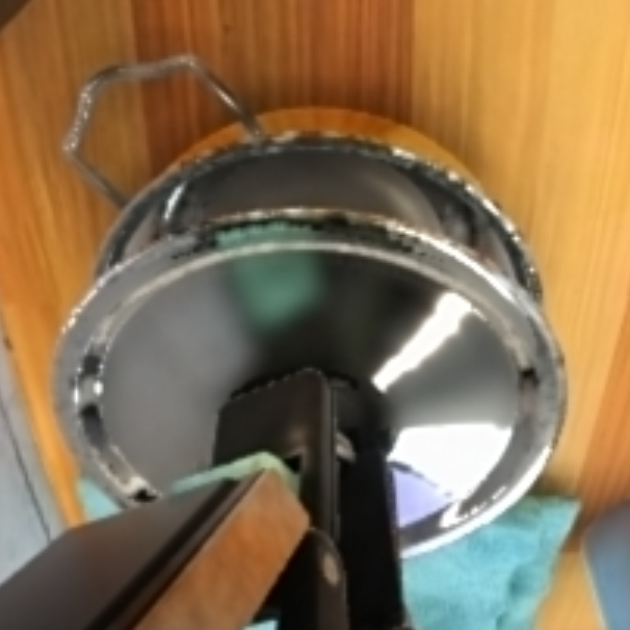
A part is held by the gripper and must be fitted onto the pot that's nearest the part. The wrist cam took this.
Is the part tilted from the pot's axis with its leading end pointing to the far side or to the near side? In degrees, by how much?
0°

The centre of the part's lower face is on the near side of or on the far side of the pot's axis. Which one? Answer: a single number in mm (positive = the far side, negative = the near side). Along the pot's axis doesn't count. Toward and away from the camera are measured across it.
-2.6
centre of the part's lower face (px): (307, 416)
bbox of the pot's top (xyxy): [89, 139, 544, 483]
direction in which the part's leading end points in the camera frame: [0.09, -0.55, 0.83]
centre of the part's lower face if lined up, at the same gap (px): (309, 426)
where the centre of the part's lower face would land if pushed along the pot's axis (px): (313, 329)
